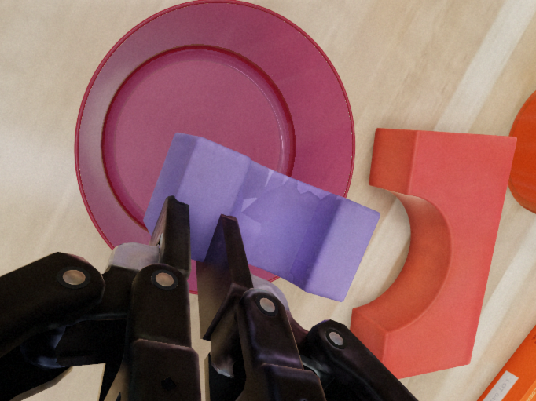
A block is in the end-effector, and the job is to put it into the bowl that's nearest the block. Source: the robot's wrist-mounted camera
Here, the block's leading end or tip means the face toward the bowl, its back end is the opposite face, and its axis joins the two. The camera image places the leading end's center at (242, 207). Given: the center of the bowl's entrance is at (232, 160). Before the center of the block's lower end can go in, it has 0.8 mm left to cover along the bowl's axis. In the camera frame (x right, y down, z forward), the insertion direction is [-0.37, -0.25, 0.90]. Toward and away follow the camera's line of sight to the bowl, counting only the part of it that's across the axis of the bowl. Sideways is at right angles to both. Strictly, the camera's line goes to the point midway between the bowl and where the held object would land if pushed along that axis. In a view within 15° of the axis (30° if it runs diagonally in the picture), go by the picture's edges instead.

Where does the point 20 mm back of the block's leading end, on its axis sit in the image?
(260, 218)

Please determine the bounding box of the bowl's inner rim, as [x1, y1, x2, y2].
[79, 2, 353, 292]

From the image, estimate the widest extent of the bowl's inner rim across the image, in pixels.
291

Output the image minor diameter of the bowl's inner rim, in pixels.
273

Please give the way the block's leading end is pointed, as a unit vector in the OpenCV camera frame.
[-0.35, -0.24, 0.90]

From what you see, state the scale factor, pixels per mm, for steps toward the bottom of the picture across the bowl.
2.5

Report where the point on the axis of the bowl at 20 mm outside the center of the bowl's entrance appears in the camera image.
(250, 165)

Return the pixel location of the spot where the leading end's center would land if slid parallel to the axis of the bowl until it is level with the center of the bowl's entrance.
(242, 207)

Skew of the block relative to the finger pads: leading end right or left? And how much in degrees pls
4° left

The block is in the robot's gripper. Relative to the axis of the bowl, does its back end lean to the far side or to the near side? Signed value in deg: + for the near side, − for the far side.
1

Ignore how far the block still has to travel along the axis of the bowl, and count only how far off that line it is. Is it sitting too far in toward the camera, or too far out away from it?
Too far out away from it

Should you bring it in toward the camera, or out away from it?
In toward the camera
